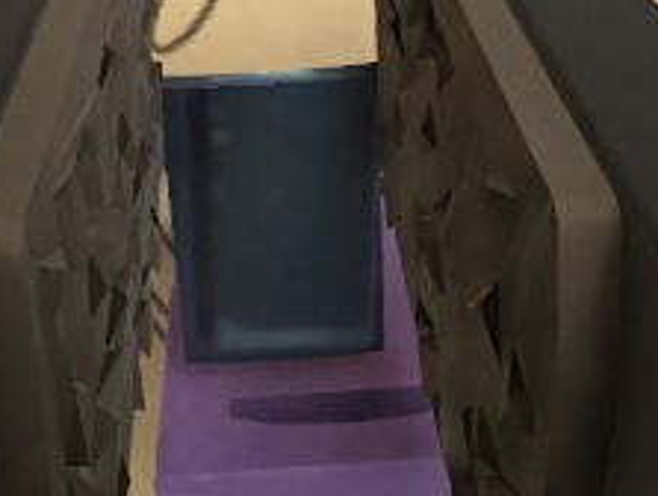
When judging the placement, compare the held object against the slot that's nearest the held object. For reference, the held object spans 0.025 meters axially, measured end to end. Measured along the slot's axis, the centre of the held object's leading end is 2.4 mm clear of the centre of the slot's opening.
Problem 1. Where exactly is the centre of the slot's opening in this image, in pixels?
(345, 406)
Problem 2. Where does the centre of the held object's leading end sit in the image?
(285, 355)
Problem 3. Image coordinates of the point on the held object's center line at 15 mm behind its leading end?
(274, 191)
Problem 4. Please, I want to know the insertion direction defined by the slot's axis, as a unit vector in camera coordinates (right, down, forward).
[0.06, 0.92, 0.39]
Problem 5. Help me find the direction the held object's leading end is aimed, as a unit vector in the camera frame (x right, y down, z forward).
[0.06, 0.92, 0.40]
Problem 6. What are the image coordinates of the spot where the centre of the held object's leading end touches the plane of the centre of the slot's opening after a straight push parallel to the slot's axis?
(286, 379)
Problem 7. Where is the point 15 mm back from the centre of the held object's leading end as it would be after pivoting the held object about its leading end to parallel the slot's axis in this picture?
(273, 190)
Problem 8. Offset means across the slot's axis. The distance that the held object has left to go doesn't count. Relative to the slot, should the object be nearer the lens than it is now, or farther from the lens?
Nearer
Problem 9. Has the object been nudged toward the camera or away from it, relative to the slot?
Away from it
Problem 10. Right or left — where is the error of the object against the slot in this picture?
Left
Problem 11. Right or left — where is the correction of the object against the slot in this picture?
Right
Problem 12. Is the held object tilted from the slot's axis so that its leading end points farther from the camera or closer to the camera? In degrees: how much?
1 deg farther
